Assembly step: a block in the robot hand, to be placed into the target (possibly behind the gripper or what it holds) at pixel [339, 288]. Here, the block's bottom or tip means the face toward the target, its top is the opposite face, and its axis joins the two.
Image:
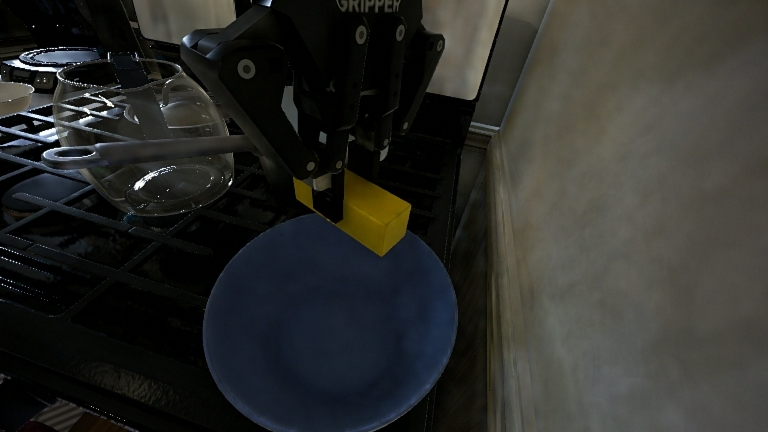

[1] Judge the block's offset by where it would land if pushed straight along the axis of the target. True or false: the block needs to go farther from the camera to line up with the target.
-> False

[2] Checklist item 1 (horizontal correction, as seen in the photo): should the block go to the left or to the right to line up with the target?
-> Left

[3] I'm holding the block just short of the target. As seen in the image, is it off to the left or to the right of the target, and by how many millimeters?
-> To the right, 5 mm

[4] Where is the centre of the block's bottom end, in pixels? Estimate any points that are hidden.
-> (348, 216)

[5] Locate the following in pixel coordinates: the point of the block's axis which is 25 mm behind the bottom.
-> (348, 187)

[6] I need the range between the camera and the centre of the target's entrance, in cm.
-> 20.5 cm

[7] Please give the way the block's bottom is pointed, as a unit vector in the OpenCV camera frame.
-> [-0.10, 0.74, 0.67]

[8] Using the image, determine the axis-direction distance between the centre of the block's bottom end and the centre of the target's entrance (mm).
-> 41 mm

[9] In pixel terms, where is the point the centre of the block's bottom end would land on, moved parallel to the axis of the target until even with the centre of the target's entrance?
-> (347, 254)
